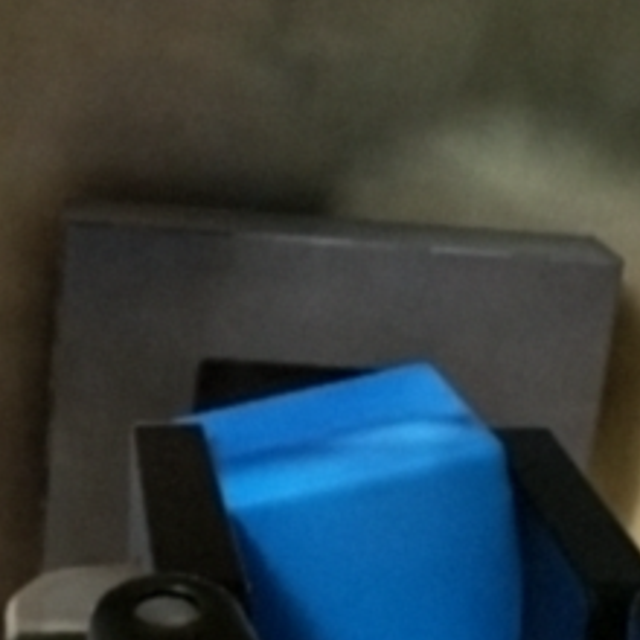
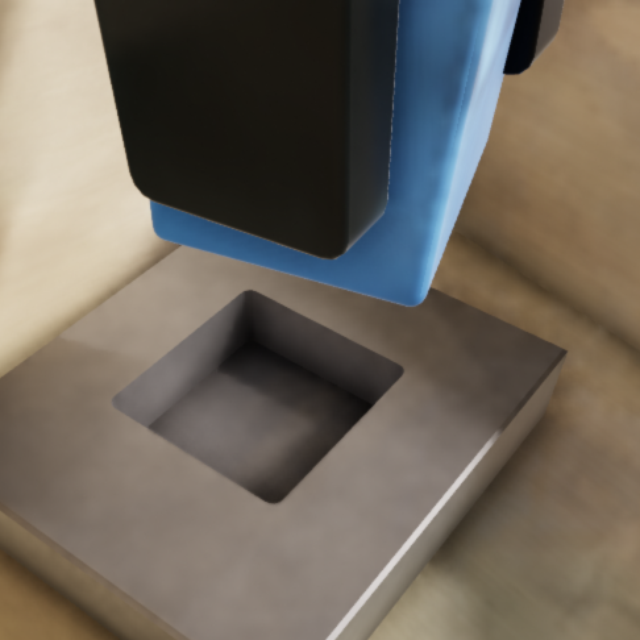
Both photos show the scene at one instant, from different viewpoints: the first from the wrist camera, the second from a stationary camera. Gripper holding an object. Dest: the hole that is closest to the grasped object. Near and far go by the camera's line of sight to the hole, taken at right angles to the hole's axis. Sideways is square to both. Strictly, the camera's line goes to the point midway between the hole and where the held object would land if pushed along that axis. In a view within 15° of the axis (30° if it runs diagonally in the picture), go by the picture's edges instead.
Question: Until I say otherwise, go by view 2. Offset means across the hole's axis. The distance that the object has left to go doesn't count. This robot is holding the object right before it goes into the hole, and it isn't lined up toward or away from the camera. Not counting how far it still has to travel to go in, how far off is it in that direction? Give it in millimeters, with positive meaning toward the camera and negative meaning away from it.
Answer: +1.5 mm
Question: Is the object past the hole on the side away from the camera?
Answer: No
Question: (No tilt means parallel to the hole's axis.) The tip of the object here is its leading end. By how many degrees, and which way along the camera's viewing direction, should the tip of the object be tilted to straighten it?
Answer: 3° toward the camera
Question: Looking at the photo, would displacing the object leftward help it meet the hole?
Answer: Yes
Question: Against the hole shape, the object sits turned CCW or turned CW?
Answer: CCW
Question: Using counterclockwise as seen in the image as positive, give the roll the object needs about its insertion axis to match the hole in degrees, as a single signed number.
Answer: -17
